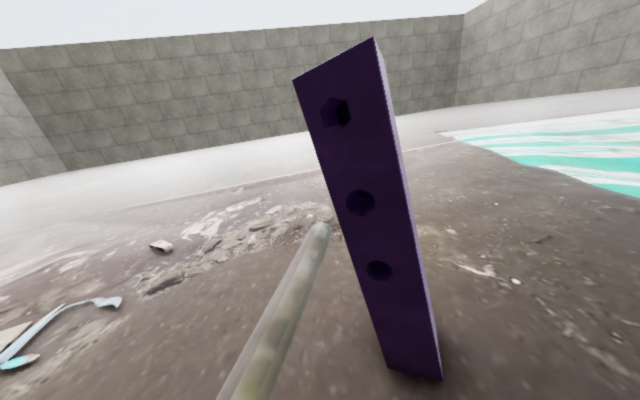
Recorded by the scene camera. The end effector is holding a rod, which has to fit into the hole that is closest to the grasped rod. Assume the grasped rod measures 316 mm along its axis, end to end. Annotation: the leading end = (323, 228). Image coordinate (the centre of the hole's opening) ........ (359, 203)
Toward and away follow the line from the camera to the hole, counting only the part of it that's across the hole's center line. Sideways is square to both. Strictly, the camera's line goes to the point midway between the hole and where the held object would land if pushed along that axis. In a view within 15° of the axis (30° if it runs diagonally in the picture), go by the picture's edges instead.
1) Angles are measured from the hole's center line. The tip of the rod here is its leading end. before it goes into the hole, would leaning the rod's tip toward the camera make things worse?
yes
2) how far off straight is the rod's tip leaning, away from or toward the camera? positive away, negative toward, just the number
-3°
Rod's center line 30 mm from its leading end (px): (282, 320)
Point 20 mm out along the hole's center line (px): (348, 229)
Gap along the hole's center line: 23.9 mm
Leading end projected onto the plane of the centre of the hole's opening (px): (342, 198)
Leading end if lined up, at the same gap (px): (345, 235)
